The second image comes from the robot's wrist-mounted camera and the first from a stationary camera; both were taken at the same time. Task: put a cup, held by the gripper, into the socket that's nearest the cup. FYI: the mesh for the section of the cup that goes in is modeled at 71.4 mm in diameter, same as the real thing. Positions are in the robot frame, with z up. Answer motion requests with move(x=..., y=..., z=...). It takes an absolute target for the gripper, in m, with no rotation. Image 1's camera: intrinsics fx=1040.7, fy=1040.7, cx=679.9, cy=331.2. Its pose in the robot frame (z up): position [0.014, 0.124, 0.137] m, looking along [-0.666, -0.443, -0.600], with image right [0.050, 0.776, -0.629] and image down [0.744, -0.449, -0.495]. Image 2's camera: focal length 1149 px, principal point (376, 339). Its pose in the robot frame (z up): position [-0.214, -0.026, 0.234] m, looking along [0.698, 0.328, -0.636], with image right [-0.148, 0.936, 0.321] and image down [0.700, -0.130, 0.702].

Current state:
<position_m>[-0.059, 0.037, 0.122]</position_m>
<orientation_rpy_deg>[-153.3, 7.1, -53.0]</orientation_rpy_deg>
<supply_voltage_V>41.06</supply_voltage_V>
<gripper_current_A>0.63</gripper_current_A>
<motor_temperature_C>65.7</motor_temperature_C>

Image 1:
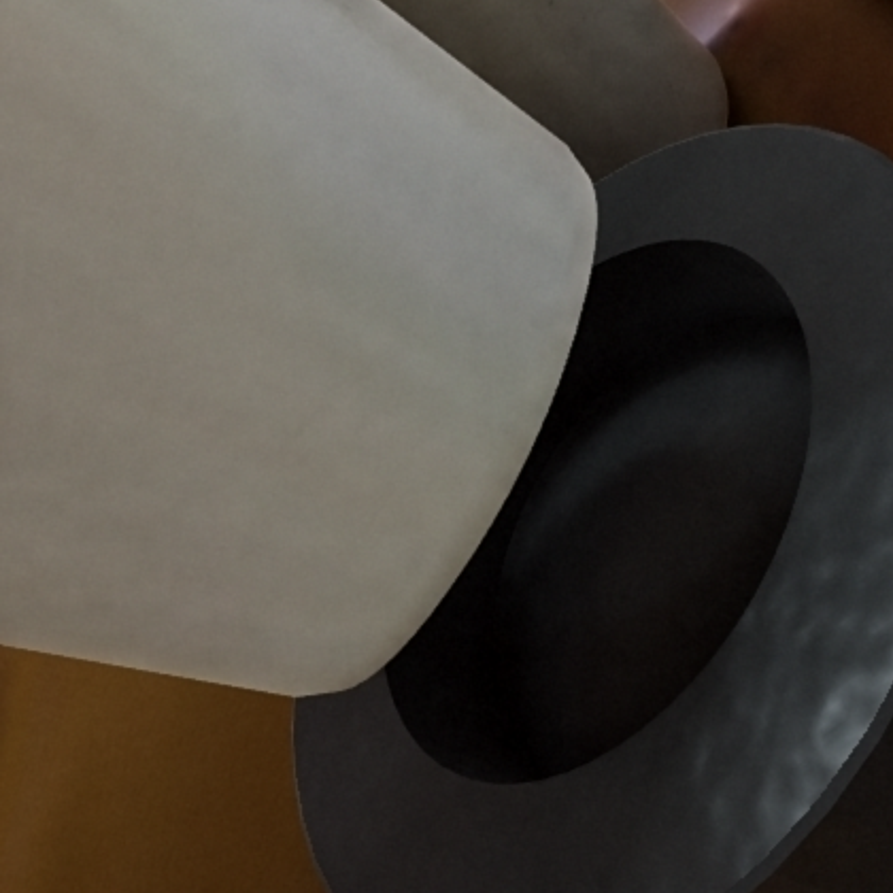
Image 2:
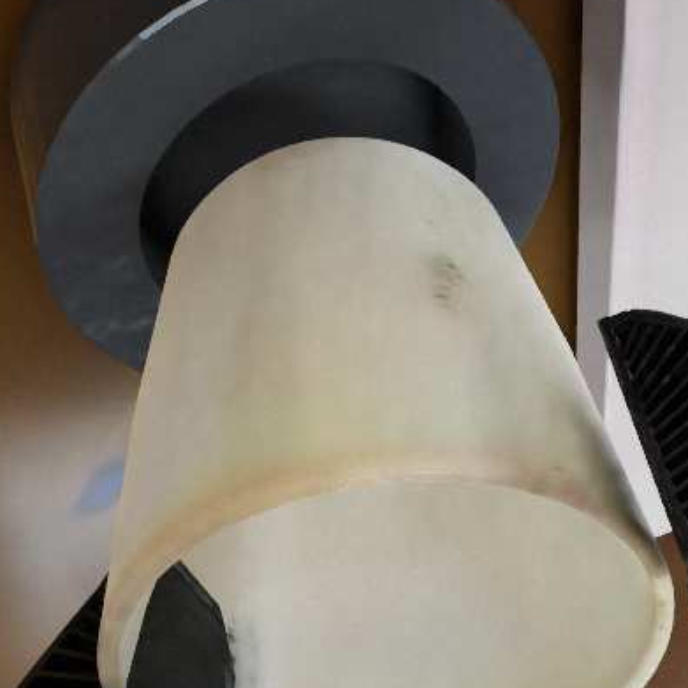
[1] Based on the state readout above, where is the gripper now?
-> [-0.059, 0.037, 0.122]

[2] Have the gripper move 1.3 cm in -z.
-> move(x=-0.059, y=0.037, z=0.109)

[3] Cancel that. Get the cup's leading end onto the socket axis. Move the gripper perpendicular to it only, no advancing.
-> move(x=-0.059, y=0.037, z=0.122)
